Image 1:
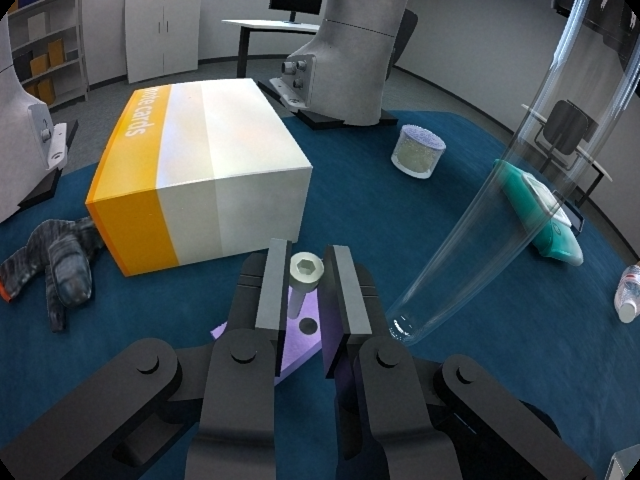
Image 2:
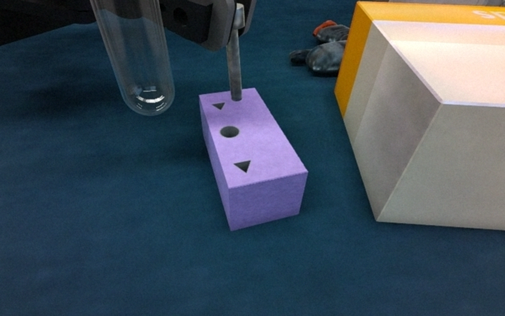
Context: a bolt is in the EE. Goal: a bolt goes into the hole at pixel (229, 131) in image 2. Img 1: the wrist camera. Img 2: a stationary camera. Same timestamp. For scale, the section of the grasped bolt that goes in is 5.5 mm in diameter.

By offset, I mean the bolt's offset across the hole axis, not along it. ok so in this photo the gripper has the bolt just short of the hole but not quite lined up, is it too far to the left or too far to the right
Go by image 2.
too far to the right
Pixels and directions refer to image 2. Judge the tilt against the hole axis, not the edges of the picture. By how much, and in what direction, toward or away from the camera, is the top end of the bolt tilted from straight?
2° away from the camera
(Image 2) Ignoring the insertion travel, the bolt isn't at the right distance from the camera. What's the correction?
Bring it closer to the camera.
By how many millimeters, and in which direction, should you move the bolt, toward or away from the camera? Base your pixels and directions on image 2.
8.4 mm toward the camera
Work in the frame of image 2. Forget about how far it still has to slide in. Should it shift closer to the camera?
Yes
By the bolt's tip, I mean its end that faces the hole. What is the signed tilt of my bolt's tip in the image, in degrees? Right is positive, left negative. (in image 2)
3°
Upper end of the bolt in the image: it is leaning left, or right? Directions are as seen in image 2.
left
